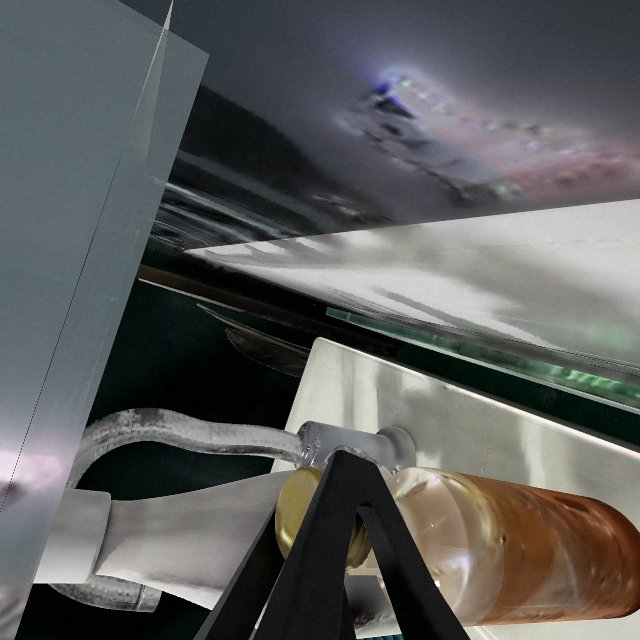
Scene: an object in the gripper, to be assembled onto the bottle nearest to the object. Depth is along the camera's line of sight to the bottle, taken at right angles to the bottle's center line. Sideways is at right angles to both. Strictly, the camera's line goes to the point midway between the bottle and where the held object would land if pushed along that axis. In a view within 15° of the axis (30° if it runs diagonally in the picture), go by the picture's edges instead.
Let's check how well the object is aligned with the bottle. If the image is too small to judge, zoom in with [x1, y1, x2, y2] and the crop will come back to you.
[250, 440, 450, 640]
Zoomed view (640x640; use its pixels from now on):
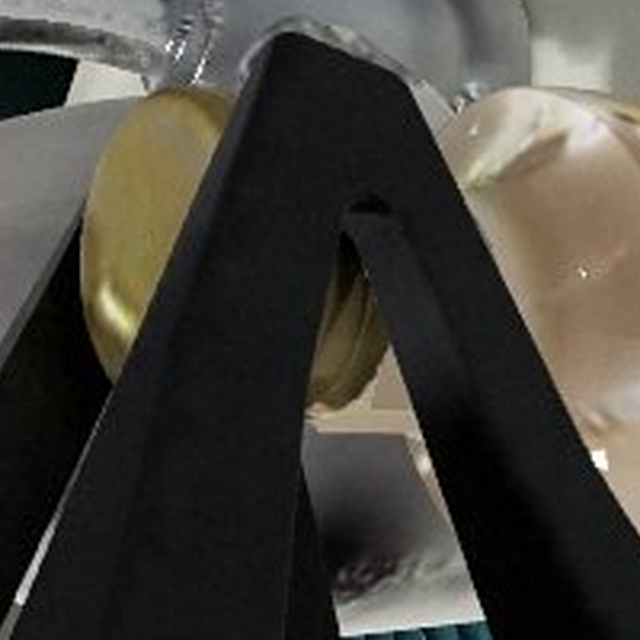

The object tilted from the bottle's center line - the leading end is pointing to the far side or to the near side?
far side

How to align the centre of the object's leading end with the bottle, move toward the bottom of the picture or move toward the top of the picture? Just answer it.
down

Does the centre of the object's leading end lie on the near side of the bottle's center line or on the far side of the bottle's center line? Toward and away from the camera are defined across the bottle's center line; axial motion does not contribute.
near side

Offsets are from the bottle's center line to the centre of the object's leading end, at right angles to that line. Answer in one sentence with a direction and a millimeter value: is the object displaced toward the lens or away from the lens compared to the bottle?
It is displaced 5.0 mm toward the lens.
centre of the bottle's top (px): x=325, y=304
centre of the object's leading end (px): x=308, y=253
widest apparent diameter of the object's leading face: 314 px
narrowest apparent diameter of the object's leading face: 180 px
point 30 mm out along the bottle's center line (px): x=40, y=286
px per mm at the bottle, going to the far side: 6.1
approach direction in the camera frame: [0.85, 0.29, 0.44]
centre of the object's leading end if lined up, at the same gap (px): x=277, y=301
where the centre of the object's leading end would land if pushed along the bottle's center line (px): x=357, y=257
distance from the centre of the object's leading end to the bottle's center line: 6.5 mm
